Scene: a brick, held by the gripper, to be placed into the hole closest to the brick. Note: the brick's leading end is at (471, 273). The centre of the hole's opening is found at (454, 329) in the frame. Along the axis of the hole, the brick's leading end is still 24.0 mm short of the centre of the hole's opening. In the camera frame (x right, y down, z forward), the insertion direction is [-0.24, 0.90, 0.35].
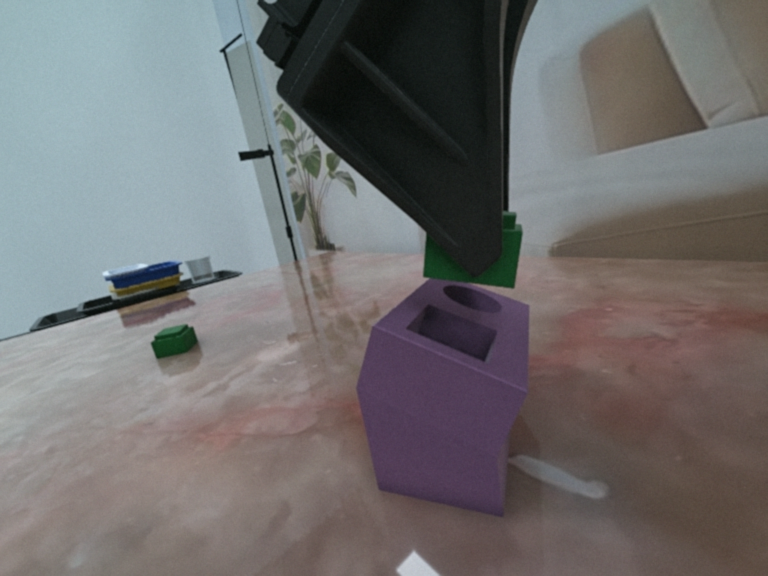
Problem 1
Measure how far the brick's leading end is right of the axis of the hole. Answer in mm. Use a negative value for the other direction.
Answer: -1
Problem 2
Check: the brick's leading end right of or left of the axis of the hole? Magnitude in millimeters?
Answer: left, 1 mm
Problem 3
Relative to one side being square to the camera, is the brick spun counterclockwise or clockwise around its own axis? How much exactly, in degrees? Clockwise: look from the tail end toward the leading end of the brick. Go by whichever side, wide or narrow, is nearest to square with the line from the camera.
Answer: clockwise, 5.2 degrees
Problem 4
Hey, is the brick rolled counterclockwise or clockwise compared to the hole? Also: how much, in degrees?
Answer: counterclockwise, 1.9 degrees
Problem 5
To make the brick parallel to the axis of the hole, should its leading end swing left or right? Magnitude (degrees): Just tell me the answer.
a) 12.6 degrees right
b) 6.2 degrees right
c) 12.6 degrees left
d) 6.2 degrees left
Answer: c
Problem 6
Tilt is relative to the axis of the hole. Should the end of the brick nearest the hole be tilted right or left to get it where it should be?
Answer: left
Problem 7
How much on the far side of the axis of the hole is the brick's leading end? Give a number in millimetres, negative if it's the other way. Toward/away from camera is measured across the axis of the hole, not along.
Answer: 3
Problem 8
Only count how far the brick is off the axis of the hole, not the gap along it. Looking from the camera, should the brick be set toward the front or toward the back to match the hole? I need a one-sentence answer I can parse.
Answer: It should be set toward the front.
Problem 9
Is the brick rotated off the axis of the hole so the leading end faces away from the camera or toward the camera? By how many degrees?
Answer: toward, 1.4 degrees
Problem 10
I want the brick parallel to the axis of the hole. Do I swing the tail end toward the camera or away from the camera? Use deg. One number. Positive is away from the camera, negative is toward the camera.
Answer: -1.4
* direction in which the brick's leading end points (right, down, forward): [-0.04, 0.96, 0.27]
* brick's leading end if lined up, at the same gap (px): (474, 276)
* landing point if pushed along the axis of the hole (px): (452, 326)
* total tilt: 12.7 degrees
